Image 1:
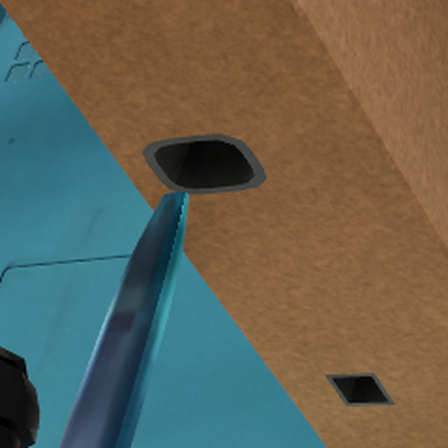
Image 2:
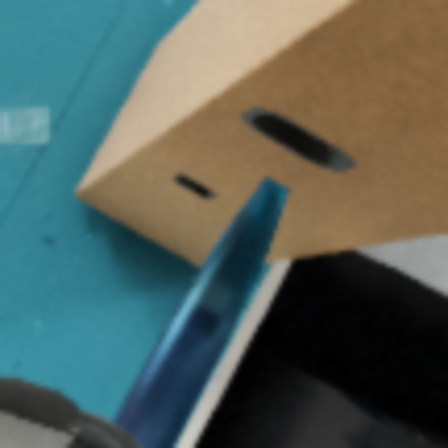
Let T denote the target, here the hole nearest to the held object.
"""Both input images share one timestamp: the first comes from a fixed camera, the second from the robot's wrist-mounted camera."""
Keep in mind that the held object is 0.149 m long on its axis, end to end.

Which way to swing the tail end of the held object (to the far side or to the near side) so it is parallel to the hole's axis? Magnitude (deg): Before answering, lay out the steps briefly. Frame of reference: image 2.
If it were straight, the held object would be seen about 74° from end-on
It's seen about 76° from end-on
Its tail end leans 76 - 74 = 2° to the far side, so its leading end points to the near side
Answer: Near side, 2°

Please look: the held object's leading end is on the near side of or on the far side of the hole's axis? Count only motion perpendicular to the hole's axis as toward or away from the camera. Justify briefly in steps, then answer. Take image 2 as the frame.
Image 2: leading end at [277, 183], hole at [297, 140]
Image 1: leading end at [176, 195], hole at [203, 165]
Let g be the gap along the axis, d the offset away from image 2's camera, and s the offset to the right in image 2
s ≈ 0.3 mm
In image 2 it looks 6.0 mm out along the axis: 0.95 g + 0.31 d = 6.0
In image 1 it looks -2.0 mm across the axis (right is positive): 0.8 d + 0.6 s = -2.0
Solving: g = 7.2 mm, d = -2.7 mm
Answer: Near side
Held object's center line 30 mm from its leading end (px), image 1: [110, 399]
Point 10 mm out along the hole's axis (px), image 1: [182, 226]
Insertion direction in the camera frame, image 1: [0.29, -0.75, 0.60]
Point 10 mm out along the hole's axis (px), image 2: [262, 205]
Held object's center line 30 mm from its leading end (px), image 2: [167, 388]
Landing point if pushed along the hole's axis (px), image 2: [303, 135]
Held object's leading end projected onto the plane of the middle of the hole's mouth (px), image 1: [191, 151]

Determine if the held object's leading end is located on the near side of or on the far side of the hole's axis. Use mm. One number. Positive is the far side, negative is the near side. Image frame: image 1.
-2.0

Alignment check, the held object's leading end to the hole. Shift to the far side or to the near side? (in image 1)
Far side
